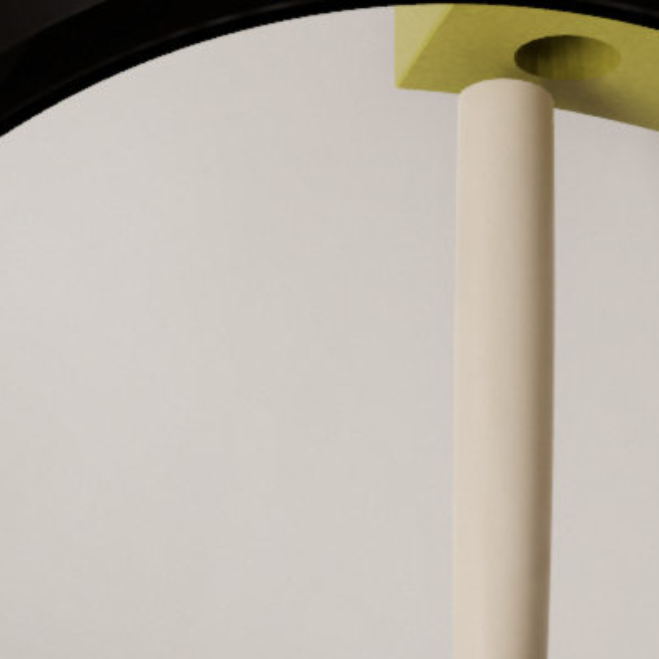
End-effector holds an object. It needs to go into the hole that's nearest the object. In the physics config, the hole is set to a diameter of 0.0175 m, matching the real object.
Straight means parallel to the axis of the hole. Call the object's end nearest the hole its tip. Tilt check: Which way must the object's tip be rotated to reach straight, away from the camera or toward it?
The tip must be rotated 6° toward the camera.
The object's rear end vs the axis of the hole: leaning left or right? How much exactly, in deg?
left, 1°
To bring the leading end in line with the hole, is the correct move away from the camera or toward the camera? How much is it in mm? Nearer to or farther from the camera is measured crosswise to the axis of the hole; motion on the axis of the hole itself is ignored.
toward, 1 mm
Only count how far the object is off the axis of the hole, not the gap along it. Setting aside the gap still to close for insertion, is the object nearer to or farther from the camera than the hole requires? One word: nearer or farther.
farther
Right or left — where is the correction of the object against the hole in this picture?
Right
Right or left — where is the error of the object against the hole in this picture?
Left
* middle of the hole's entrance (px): (567, 58)
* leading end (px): (505, 101)
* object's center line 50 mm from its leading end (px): (504, 359)
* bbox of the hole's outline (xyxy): [513, 35, 620, 80]
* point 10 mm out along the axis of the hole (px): (569, 104)
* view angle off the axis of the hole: 60°
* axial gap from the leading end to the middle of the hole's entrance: 9 mm
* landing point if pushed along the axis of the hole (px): (504, 62)
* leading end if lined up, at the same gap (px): (569, 97)
